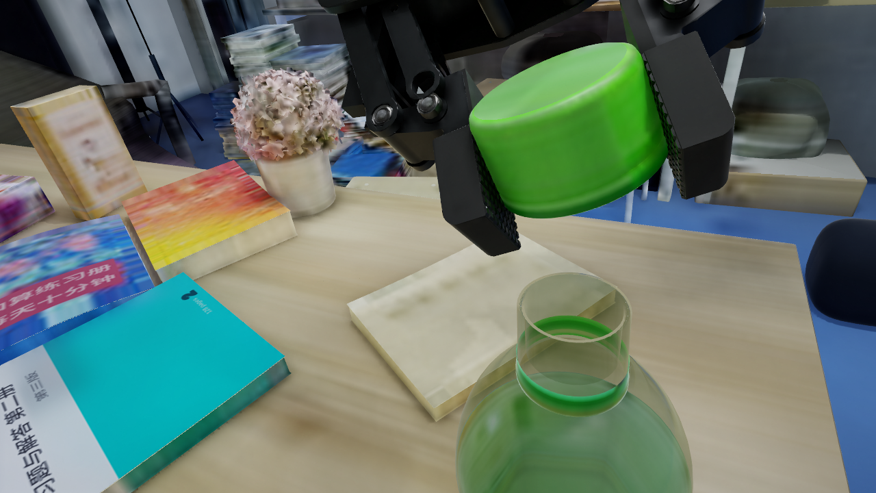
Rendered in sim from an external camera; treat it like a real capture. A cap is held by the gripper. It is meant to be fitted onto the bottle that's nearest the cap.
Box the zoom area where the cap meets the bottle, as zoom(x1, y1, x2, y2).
zoom(300, 0, 750, 450)
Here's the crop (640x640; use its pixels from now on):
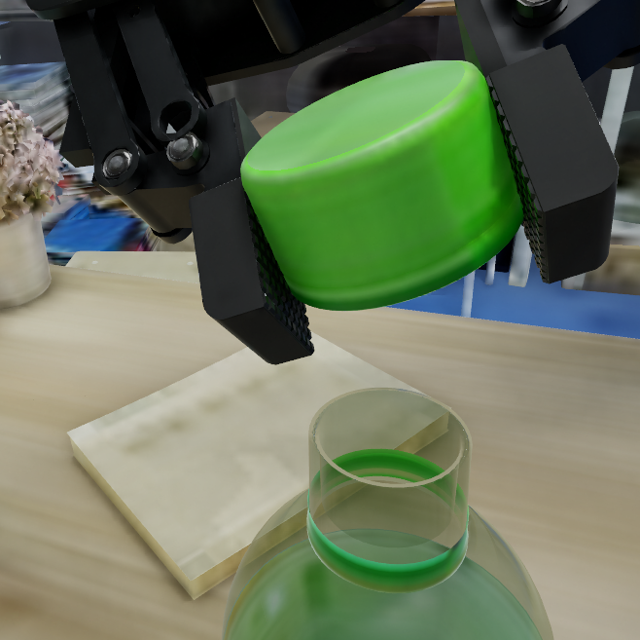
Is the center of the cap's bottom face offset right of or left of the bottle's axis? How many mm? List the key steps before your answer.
Leading end at (398, 243), bottle at (388, 434)
Gap along the axis ≈ 33.8 mm
Pushed straight on, it lands at (385, 441)
Its miss has a component of 2.0 px left
Scale that way ≈ 6.64 px/mm
Offset = 2.0 / 6.64 = 0.3 mm
Final answer: Left, 0.3 mm
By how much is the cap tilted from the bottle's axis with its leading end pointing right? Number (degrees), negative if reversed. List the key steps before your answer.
Leading end at (398, 243)
10 mm back along its center line: (374, 173)
If it were straight, that would be at (403, 167)
The difference has a component of 29.1 px left
At about 8.52 px/mm, that's 29.1 / 8.52 = 3.4 mm
Its back end leans asin(3.4 / 10) = 20° that way, so its leading end points right
Final answer: 20
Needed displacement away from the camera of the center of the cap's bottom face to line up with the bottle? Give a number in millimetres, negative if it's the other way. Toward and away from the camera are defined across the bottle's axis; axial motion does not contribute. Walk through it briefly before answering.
Leading end at (398, 243), bottle at (388, 434)
Gap along the axis ≈ 33.8 mm
Pushed straight on, it lands at (385, 441)
Its miss has a component of 7.0 px towards the camera
Scale that way ≈ 4.2 px/mm
Offset = 7.0 / 4.2 = 1.7 mm
Final answer: 1.7
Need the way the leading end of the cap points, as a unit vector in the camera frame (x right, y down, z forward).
[0.43, 0.78, 0.45]
